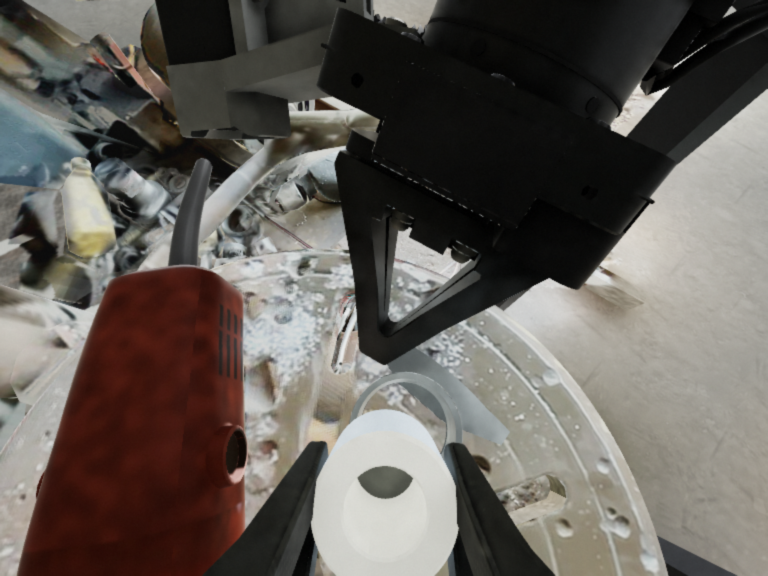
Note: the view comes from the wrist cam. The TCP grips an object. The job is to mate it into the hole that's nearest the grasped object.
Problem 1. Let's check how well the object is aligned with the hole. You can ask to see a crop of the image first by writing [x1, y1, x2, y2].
[210, 296, 490, 576]
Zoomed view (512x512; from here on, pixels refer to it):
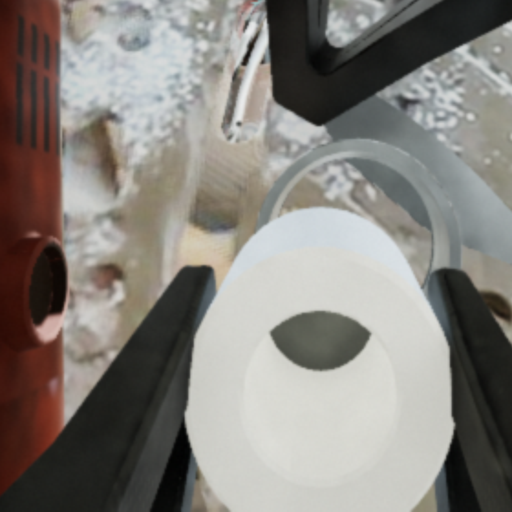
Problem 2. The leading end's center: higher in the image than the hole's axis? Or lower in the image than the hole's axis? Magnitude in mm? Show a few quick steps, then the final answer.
Leading end at (320, 308), hole at (357, 246)
Gap along the axis ≈ 5.6 mm
Pushed straight in, it lands at (321, 303)
Its miss has a component of 57.5 px down in the image
Scale that way ≈ 5.86 px/mm
Offset = 57.5 / 5.86 = 9.8 mm
=> 9.8 mm lower
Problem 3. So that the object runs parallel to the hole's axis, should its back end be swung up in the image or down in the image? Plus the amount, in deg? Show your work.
Leading end at (320, 308)
30 mm back along its center line: (320, 387)
If it were straight, that would be at (316, 346)
The difference has a component of 41.4 px down in the image
At about 8.89 px/mm, that's 41.4 / 8.89 = 4.7 mm
Its back end leans asin(4.7 / 30) = 9° that way, so its leading end points up in the image
=> 9° up
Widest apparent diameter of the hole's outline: 200 px
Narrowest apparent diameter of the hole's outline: 183 px
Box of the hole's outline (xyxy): [265, 150, 449, 349]
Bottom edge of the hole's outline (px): (359, 351)
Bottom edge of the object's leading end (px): (320, 416)
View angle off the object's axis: 17°
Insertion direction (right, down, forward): [0.02, 0.33, 0.94]
